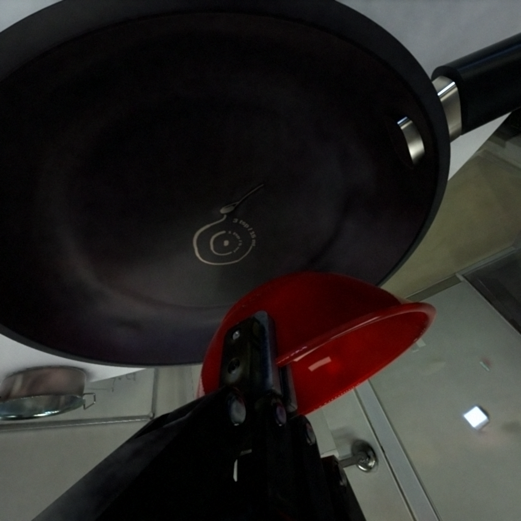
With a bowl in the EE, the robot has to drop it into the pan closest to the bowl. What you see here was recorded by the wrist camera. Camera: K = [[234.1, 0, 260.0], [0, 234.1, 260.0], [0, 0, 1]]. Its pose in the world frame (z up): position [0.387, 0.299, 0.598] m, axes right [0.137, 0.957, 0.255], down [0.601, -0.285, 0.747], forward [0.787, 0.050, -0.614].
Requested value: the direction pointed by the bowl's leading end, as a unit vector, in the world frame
[0.05, -0.14, -0.99]
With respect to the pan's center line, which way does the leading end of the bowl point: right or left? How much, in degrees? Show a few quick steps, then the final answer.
Leading end at [279, 315]
50 mm back along its center line: [313, 380]
If it were straight, that would be at [303, 385]
The difference has a component of 10.8 px right
At about 1.57 px/mm, that's 10.8 / 1.57 = 6.9 mm
Its tail end leans asin(6.9 / 50) = 8° that way, so its leading end points left
=> 8 degrees left
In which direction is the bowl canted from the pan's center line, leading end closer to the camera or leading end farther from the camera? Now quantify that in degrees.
3 degrees farther
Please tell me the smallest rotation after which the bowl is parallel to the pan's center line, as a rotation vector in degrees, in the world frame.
[8, 3, 0]
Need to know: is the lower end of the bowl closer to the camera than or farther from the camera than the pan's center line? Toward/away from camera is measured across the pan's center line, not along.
Farther
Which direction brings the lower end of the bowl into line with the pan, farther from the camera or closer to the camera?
Closer
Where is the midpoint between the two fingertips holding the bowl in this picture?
[255, 326]
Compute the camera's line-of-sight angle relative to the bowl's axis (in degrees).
64
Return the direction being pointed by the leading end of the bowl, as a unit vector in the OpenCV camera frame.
[-0.38, -0.67, 0.64]
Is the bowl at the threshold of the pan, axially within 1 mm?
No
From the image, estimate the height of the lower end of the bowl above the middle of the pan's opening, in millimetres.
23.5
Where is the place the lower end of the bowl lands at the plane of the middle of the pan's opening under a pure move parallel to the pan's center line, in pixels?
[270, 290]
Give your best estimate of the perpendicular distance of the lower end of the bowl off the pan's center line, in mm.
25.8
